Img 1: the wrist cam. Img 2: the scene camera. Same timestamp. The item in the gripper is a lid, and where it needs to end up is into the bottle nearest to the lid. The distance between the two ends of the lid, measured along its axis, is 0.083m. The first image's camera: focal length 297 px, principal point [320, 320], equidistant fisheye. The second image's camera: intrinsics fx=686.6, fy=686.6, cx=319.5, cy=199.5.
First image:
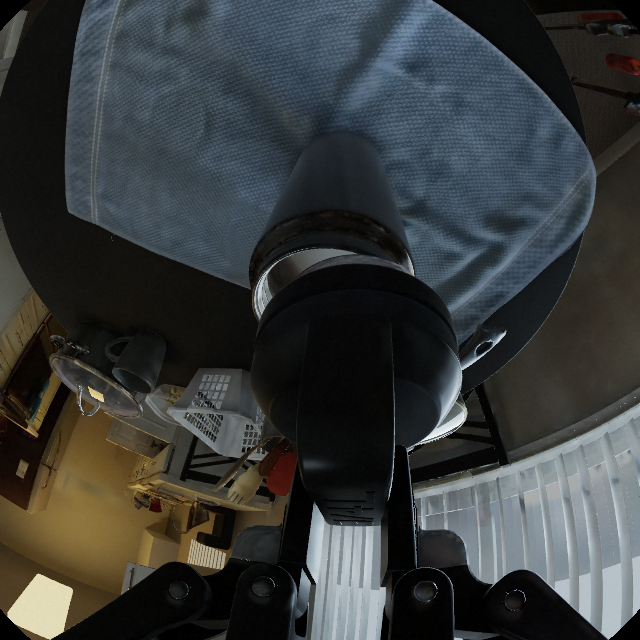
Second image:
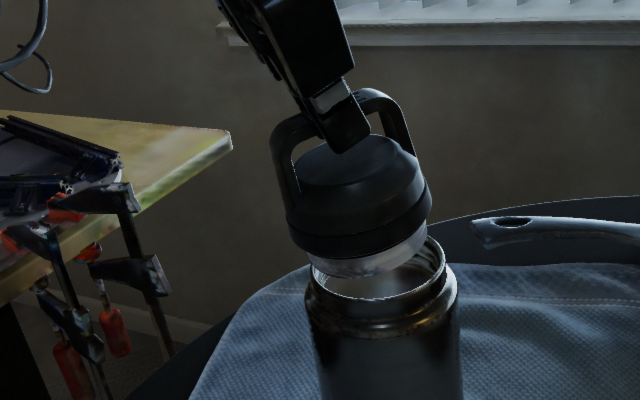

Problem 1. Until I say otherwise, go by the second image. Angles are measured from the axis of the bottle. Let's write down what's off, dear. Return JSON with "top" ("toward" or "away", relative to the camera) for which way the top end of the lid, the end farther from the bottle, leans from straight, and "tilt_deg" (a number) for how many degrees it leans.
{"top": "toward", "tilt_deg": 2.3}
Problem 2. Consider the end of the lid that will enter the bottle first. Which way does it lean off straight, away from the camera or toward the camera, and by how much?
Away from the camera, 2.3°
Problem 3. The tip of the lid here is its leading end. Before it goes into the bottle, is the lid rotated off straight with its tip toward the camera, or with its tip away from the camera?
It's rotated with its tip away from the camera.
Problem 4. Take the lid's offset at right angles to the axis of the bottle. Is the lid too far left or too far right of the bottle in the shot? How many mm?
Left, 3.9 mm
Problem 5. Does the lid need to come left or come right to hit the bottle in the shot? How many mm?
Right, 3.9 mm
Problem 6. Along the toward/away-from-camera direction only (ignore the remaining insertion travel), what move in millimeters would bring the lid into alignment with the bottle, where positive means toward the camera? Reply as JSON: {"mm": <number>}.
{"mm": 11.7}
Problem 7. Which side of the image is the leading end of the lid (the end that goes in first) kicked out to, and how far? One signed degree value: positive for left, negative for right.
-7.3°
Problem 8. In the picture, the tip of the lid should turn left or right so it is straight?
left
